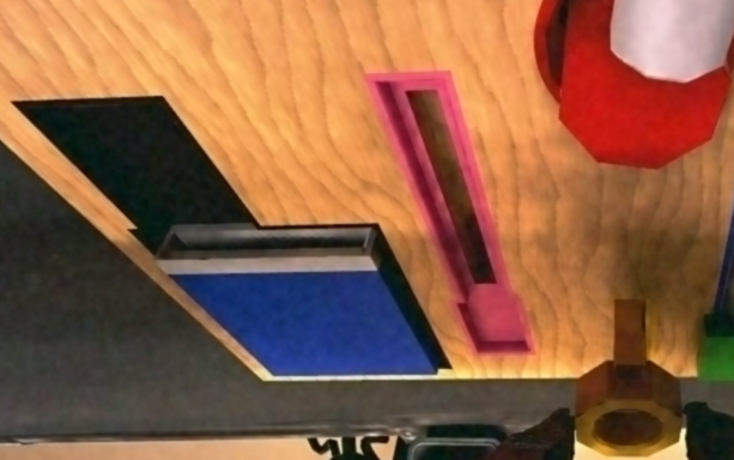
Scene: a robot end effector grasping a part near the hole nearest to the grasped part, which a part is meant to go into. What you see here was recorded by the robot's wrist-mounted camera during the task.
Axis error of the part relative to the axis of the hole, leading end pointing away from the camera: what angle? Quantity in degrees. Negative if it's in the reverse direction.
9

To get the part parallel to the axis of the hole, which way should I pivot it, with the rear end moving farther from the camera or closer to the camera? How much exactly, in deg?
Farther, 9 deg

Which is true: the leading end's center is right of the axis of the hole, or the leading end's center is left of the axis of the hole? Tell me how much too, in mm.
Left, 2 mm

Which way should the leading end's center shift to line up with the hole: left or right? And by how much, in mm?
Right, 2 mm

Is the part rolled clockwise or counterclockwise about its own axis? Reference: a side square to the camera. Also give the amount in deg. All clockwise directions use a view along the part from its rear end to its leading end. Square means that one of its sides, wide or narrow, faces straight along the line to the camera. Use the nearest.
Clockwise, 2 deg

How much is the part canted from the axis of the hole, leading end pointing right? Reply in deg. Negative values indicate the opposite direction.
0

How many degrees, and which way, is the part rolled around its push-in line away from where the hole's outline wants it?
2° clockwise.

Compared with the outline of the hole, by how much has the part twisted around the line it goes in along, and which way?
Clockwise, 2°.

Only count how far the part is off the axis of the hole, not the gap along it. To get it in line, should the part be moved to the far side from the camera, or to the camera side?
To the far side from the camera, 14 mm.

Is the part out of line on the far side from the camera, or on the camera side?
On the camera side, 14 mm.
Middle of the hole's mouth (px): (634, 337)
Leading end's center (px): (626, 344)
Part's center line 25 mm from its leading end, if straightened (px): (627, 427)
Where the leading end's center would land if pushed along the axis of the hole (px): (625, 311)
